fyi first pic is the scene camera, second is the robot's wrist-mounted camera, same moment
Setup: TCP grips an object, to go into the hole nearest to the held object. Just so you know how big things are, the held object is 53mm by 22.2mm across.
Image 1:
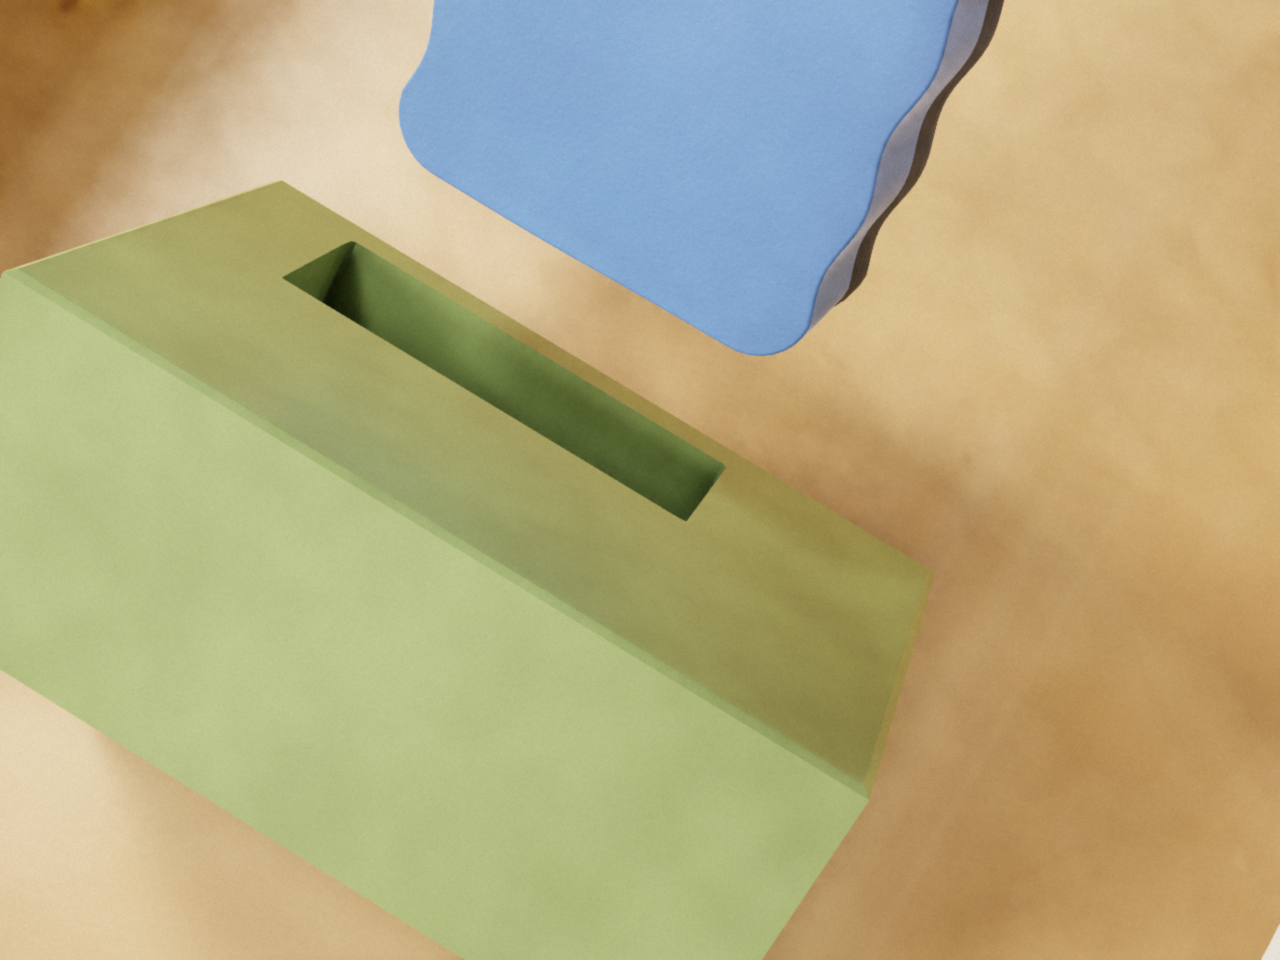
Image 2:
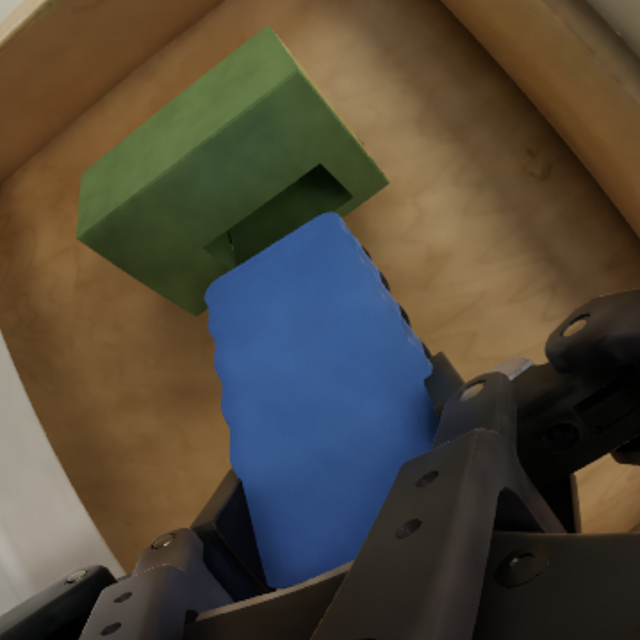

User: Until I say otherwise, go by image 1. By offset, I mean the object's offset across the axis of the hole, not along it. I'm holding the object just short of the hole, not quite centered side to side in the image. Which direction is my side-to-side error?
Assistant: Rightward.

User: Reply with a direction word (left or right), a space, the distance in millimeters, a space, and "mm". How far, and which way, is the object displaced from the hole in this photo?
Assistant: right 3.0 mm

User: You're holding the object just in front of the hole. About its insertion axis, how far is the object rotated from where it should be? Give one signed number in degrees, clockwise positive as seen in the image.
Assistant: +6°

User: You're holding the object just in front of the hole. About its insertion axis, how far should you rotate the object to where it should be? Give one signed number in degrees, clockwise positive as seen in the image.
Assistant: -6°

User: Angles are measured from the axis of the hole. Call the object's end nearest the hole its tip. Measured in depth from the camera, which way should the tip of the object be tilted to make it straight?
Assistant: Toward the camera

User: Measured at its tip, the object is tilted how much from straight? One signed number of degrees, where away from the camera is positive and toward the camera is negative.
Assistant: +9°

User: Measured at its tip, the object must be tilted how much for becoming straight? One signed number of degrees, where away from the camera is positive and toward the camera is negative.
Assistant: -9°

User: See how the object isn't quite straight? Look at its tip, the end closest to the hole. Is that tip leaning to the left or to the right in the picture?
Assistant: Right

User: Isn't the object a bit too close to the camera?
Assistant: Yes

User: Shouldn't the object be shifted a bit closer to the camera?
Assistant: No

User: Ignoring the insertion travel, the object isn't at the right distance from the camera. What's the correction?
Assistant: Move it farther from the camera.
